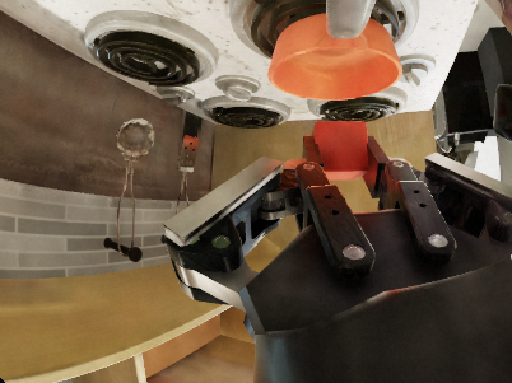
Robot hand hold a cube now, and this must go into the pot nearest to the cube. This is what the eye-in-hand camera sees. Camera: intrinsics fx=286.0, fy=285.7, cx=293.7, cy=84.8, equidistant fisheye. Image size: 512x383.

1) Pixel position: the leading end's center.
(336, 129)
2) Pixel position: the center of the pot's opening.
(335, 78)
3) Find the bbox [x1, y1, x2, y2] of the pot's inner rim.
[272, 48, 397, 98]
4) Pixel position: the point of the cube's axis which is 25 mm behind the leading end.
(338, 169)
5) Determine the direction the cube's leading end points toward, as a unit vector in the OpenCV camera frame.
[0.01, -0.88, 0.48]
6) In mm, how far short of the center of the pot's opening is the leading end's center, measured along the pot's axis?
35 mm
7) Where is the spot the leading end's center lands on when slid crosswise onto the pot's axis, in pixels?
(337, 130)
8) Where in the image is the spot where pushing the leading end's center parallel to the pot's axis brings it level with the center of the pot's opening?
(335, 76)
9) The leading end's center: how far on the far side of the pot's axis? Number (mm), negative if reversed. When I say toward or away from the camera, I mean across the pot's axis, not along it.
-4
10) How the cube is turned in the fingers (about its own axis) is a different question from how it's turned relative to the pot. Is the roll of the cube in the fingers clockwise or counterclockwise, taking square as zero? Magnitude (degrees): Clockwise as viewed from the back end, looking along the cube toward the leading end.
Clockwise, 1°
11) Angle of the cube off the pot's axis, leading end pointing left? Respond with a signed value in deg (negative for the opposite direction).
2
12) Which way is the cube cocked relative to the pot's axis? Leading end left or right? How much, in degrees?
Left, 2°
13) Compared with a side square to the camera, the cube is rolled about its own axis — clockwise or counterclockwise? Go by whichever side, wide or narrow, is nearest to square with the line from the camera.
Clockwise
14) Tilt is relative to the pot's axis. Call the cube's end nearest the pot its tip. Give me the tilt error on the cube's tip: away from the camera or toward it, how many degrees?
Away from the camera, 8°
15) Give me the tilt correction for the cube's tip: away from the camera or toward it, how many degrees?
Toward the camera, 8°
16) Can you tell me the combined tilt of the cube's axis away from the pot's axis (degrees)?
8°
